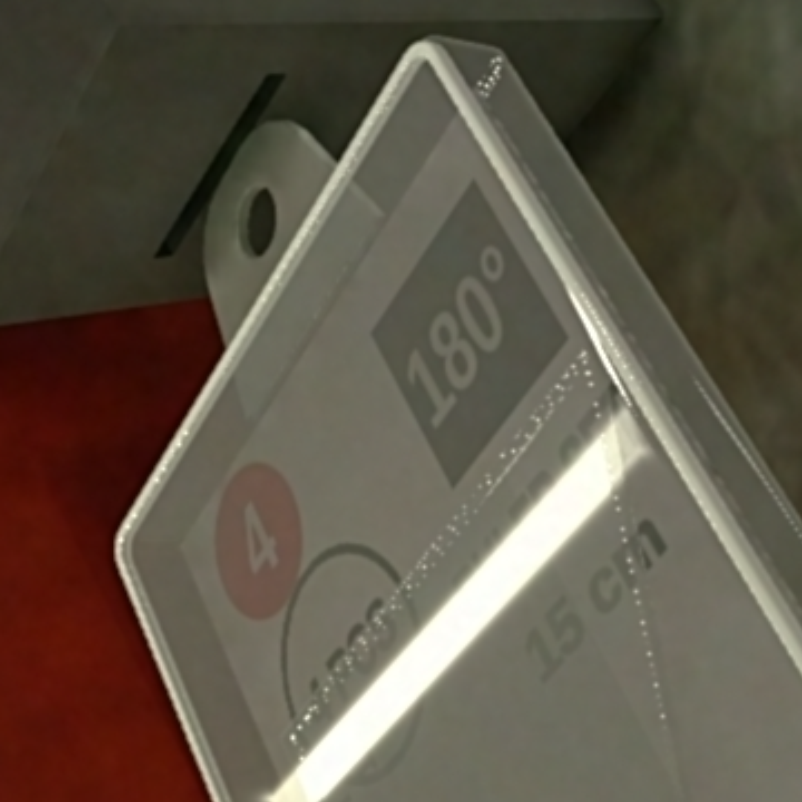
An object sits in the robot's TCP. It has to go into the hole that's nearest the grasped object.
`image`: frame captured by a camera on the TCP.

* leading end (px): (234, 166)
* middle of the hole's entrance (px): (216, 170)
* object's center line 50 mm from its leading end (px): (425, 552)
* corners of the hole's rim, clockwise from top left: (266, 73), (288, 72), (172, 256), (151, 258)
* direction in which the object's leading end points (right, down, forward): [-0.37, -0.80, 0.47]
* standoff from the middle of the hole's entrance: 1.0 mm
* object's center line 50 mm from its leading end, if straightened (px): (484, 568)
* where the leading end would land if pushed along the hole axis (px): (229, 159)
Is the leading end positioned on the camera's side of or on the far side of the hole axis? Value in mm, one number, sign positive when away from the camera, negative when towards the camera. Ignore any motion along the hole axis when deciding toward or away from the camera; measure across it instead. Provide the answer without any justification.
-0.4
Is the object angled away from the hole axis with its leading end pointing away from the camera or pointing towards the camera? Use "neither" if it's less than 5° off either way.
away
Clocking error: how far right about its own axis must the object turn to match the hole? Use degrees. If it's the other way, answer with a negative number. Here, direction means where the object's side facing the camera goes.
-2
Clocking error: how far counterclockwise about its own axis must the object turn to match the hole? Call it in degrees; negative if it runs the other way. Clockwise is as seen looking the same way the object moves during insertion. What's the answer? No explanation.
2
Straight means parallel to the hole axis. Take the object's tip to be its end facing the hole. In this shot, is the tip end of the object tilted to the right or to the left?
It's tilted to the right.
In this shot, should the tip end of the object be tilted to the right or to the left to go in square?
It should be tilted to the left.
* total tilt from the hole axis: 13°
